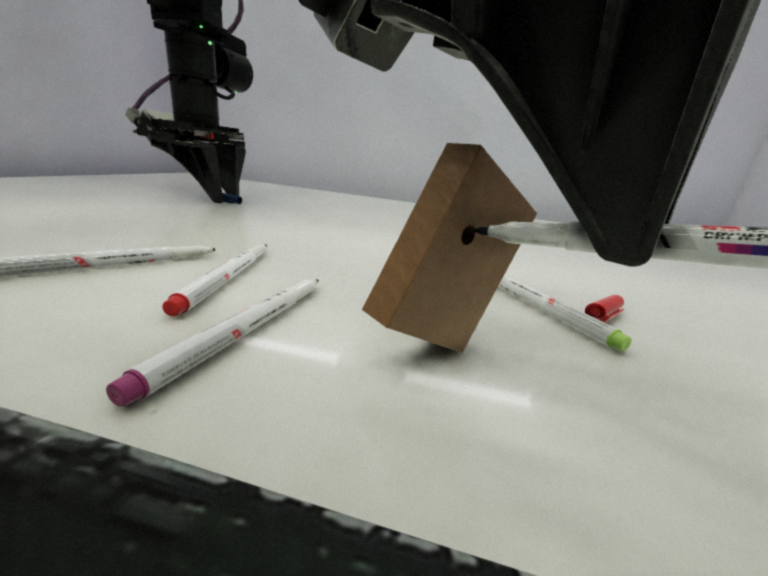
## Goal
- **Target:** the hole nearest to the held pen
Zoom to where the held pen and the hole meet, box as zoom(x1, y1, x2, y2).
zoom(440, 190, 550, 300)
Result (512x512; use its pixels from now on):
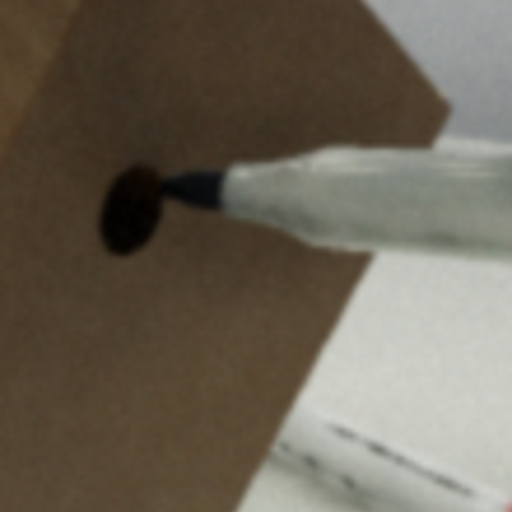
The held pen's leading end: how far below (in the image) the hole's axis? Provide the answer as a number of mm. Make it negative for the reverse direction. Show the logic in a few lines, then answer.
Leading end at (159, 186), hole at (132, 210)
Gap along the axis ≈ 1.1 mm
Pushed straight in, it lands at (149, 183)
Its miss has a component of 30.7 px toward the top of the picture
Scale that way ≈ 11.57 px/mm
Offset = 30.7 / 11.57 = 2.7 mm
So: -2.7
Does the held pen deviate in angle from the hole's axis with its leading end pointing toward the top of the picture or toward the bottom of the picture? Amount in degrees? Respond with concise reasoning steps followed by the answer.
Leading end at (159, 186)
20 mm back along its center line: (386, 201)
If it were straight, that would be at (355, 243)
The difference has a component of 50.6 px toward the top of the picture
At about 13.01 px/mm, that's 50.6 / 13.01 = 3.9 mm
Its tail end leans asin(3.9 / 20) = 11° that way, so its leading end points toward the bottom of the picture
So: 11° down
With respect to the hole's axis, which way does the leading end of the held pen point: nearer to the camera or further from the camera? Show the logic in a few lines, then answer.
If it were straight, the held pen would be seen about 52° from end-on
It's seen about 62° from end-on
Its tail end leans 62 - 52 = 10° further from the camera, so its leading end points nearer to the camera
So: Nearer
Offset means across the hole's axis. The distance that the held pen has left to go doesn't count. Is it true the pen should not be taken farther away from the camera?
Yes
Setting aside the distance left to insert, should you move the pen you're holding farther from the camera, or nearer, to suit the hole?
Nearer
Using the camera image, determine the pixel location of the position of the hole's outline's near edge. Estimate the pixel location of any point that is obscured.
(103, 202)
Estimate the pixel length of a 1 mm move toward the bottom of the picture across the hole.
11.6
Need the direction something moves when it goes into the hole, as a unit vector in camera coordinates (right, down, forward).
[-0.58, -0.35, 0.73]
